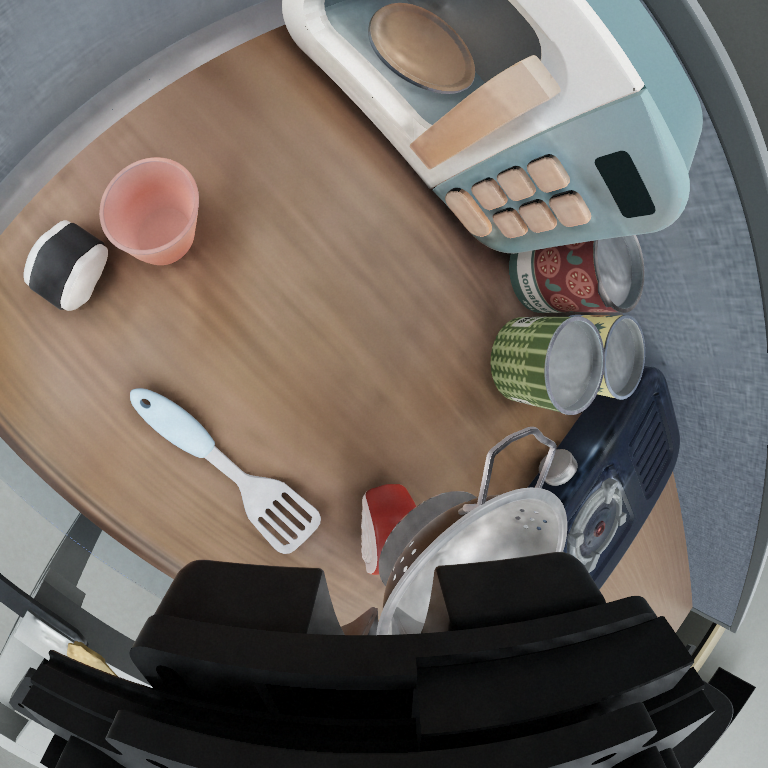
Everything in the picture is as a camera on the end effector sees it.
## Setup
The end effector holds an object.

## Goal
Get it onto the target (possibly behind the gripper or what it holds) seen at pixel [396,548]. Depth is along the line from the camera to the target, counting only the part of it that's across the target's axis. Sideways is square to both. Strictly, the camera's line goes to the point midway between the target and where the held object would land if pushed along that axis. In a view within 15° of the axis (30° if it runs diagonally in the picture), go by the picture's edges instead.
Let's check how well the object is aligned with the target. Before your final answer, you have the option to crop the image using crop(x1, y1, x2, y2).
crop(310, 380, 560, 630)
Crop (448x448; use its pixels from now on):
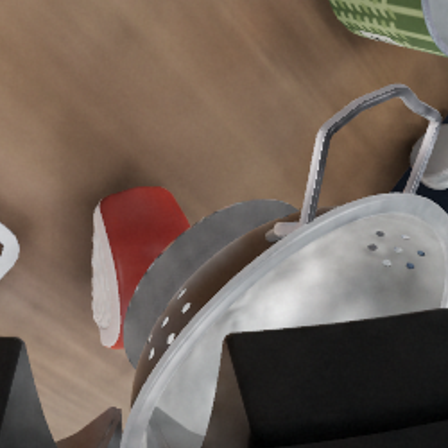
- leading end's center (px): (224, 297)
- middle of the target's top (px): (154, 301)
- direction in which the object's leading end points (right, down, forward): [-0.45, -0.24, 0.86]
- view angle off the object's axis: 52°
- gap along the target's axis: 35.4 mm
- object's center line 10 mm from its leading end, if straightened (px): (244, 315)

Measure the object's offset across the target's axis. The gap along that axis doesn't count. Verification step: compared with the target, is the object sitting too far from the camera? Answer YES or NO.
NO

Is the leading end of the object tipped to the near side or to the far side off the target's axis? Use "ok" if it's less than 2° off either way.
near side
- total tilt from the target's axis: 7°
